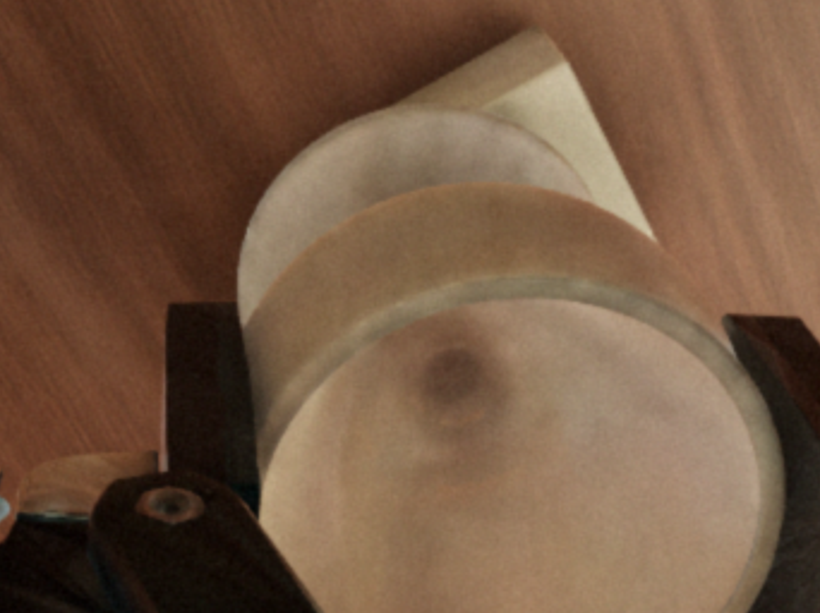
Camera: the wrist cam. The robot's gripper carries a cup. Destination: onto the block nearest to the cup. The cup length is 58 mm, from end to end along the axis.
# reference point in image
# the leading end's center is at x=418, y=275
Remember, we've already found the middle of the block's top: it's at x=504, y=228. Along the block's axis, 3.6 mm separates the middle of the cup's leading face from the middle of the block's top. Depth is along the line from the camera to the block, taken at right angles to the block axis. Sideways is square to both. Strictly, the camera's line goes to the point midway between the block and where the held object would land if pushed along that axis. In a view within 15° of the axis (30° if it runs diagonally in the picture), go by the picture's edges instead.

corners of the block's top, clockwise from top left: x=332, y=190, x=568, y=58, x=671, y=265, x=445, y=382
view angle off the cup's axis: 23 degrees
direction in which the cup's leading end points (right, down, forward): [0.04, -0.45, 0.89]
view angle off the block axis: 27 degrees
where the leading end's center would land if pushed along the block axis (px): x=413, y=262
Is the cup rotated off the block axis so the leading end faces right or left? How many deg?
1 degree right
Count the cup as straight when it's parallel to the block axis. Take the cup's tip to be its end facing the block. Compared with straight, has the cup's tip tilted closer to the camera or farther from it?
Farther from the camera.
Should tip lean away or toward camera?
toward
